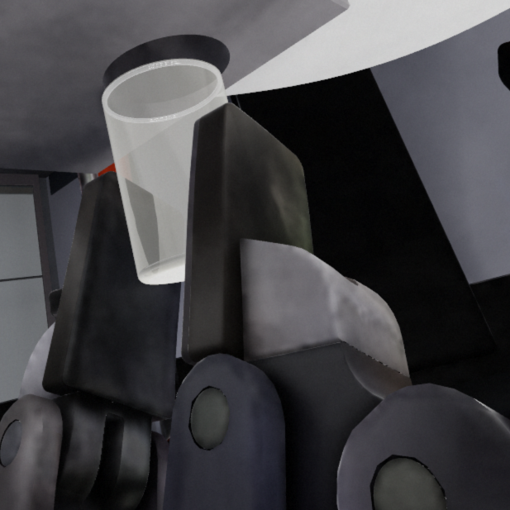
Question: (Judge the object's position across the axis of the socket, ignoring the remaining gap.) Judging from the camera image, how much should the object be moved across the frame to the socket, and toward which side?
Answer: 1.8 mm toward the right
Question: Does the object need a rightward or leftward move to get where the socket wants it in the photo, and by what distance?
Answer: Rightward, 1.8 mm
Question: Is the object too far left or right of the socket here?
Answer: left
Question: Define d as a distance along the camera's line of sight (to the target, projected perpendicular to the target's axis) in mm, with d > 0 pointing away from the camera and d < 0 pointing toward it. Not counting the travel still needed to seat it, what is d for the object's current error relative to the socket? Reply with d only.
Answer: 3.4
